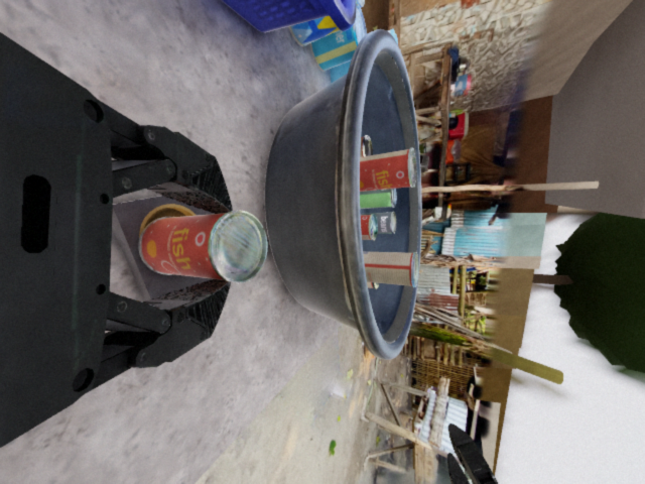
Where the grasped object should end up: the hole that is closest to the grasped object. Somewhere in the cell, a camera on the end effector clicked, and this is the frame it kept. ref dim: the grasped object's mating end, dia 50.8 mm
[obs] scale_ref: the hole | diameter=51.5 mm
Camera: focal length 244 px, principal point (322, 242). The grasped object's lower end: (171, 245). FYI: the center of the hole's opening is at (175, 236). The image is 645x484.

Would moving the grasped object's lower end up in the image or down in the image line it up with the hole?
Up

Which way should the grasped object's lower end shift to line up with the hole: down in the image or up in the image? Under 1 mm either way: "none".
Up

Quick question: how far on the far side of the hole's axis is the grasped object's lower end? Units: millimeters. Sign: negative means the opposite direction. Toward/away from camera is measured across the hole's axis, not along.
-3.9

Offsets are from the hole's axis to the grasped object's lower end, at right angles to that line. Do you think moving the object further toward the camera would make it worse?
Yes
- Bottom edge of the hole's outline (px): (175, 265)
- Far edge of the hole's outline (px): (202, 236)
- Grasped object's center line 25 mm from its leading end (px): (188, 245)
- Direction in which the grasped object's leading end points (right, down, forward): [-0.87, 0.00, 0.48]
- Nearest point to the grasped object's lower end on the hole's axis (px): (175, 236)
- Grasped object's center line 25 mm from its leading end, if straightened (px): (188, 246)
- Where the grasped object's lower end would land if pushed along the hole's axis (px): (171, 245)
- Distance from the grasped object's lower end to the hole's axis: 9.2 mm
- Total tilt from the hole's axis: 0.5 deg
